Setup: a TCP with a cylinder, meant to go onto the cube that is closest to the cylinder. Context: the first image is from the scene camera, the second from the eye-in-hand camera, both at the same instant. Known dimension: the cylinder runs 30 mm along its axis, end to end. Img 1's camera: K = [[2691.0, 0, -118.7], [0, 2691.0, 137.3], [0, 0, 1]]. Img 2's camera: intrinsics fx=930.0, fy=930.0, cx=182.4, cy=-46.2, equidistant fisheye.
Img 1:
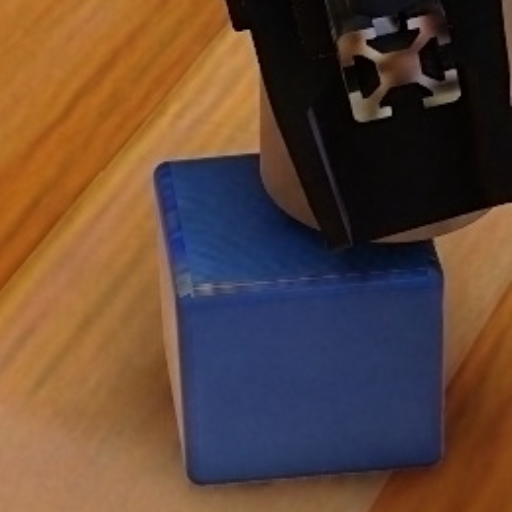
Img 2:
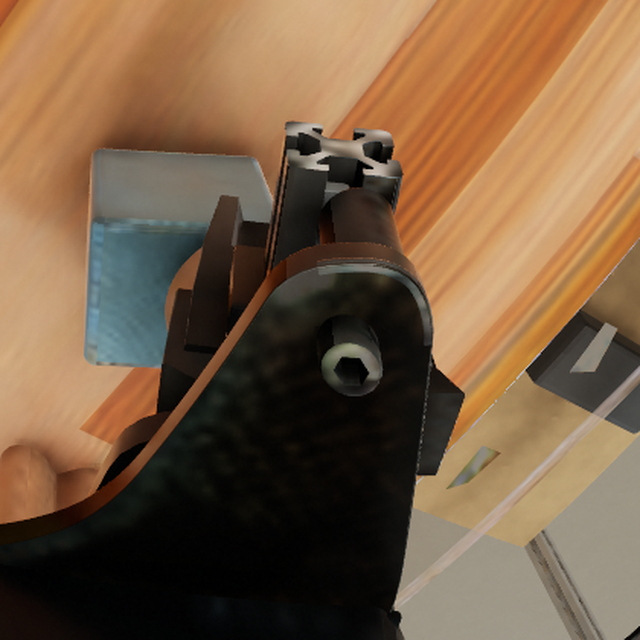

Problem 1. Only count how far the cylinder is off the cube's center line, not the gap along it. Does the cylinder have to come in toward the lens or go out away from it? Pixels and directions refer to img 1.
in
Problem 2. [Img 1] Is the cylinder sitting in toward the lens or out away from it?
out
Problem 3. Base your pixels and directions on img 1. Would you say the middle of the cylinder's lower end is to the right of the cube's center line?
Yes
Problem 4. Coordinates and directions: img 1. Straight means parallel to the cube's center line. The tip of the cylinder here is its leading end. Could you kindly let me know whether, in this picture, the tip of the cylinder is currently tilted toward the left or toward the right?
The tip is tilted toward the left.
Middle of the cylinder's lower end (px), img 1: [383, 172]
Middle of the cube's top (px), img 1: [292, 211]
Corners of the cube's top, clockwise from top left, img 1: [152, 157], [399, 132], [445, 270], [177, 296]
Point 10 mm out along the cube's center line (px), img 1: [290, 141]
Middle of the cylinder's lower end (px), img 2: [256, 302]
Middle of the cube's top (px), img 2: [183, 303]
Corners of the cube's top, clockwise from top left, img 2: [91, 222], [287, 228], [265, 373], [84, 370]
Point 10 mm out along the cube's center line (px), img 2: [188, 339]
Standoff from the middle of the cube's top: 3 mm
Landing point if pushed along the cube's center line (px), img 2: [253, 292]
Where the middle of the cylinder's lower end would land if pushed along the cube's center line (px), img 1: [383, 191]
